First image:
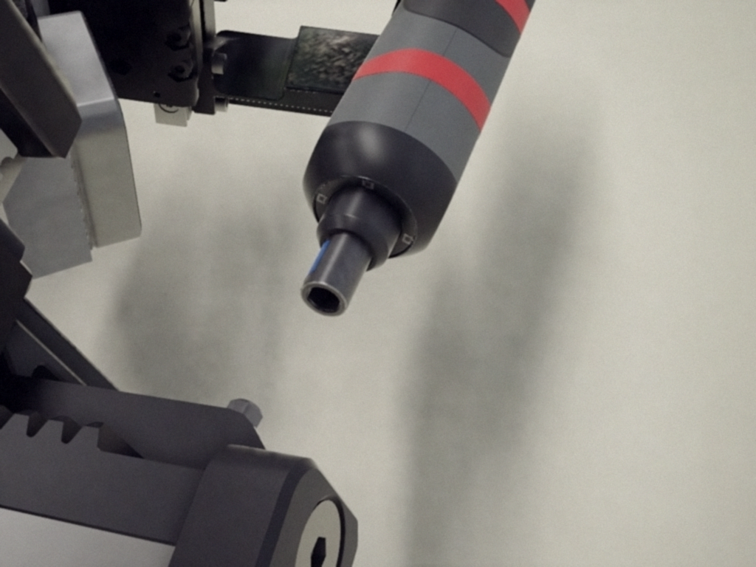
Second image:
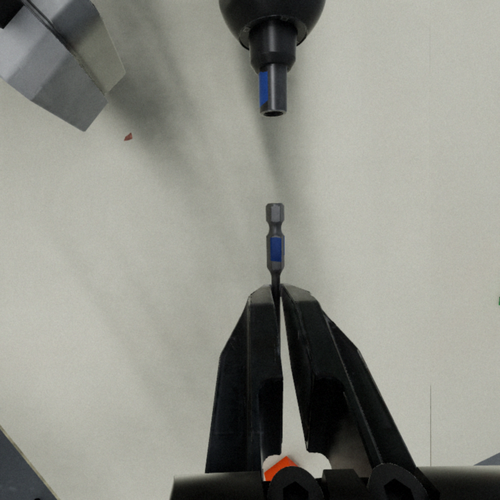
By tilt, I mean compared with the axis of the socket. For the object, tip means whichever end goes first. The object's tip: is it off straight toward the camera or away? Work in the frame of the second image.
Away, by 3°.
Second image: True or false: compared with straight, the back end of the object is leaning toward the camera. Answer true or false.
true
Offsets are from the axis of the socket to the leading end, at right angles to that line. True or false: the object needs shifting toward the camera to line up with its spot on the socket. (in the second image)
False
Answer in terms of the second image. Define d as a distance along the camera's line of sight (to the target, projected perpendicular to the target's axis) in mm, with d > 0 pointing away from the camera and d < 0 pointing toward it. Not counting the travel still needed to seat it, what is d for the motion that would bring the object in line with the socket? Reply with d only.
6.1
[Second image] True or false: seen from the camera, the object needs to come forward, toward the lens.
False
